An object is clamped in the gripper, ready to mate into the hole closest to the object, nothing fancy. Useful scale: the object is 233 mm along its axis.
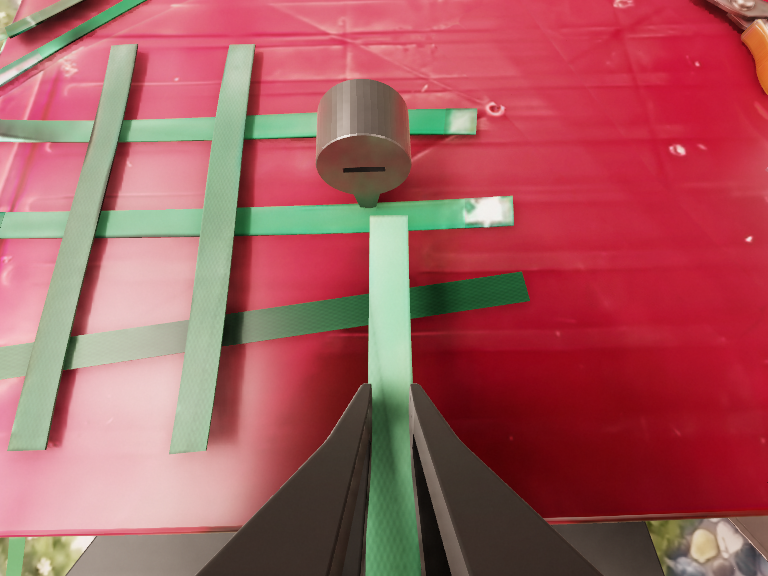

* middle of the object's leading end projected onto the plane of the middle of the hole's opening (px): [387, 171]
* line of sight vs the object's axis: 56°
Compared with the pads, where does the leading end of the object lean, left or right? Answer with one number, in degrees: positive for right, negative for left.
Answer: 0
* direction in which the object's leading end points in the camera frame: [0.00, -0.93, 0.36]
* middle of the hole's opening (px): [364, 169]
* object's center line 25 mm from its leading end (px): [389, 270]
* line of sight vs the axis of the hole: 54°
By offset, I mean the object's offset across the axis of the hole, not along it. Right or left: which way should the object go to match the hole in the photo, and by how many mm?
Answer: Left, 10.0 mm
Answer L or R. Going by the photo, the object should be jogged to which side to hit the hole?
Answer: L
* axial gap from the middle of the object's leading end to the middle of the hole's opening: 21.8 mm
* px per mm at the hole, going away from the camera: 1.5
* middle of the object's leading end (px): [388, 215]
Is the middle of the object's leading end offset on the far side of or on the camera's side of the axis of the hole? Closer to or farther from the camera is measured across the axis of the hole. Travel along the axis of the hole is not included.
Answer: far side
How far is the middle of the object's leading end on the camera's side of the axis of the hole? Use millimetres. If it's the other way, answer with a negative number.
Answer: -1.6
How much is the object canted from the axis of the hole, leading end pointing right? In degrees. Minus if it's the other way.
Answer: 1
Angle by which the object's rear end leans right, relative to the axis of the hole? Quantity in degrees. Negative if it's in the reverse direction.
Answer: -1
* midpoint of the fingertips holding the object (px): [390, 398]
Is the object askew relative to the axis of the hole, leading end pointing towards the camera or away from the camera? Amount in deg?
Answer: 5° away
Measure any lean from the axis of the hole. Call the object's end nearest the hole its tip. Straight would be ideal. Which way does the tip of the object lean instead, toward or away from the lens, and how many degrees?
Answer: Away from the lens, 5°
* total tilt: 5°
